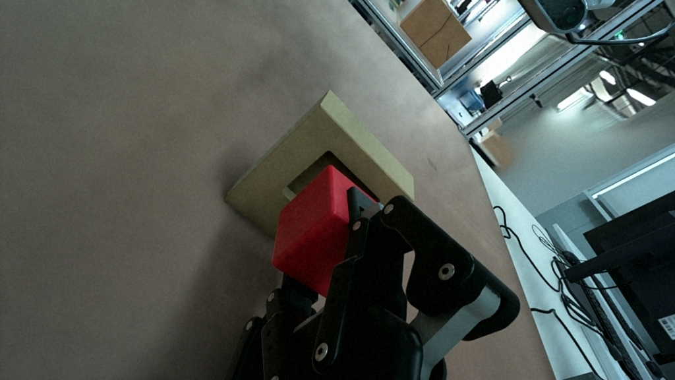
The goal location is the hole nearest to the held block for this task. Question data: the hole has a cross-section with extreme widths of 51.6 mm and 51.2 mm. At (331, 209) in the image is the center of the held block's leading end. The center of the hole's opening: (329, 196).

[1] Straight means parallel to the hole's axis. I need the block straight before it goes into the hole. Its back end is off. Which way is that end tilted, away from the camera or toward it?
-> Toward the camera.
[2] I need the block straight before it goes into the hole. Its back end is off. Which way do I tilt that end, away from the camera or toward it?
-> Away from the camera.
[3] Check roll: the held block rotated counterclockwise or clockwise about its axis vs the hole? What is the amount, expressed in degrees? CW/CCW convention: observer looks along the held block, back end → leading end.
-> 1.2° counterclockwise
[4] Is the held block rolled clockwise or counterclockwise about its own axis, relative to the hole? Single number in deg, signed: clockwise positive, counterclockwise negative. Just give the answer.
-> -1.2
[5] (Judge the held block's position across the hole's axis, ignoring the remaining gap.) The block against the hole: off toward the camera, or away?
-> toward the camera
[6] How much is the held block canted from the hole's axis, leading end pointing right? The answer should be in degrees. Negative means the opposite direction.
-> -11.5
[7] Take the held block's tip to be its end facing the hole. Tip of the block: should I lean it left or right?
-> Right.
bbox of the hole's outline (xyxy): [279, 149, 381, 236]
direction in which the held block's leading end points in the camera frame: [-0.05, -0.53, 0.85]
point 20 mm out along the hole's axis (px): (324, 212)
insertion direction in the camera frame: [0.16, -0.53, 0.83]
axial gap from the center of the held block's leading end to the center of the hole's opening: 18.7 mm
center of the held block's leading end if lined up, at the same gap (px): (324, 211)
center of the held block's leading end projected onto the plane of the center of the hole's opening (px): (336, 193)
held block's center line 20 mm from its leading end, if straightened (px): (325, 228)
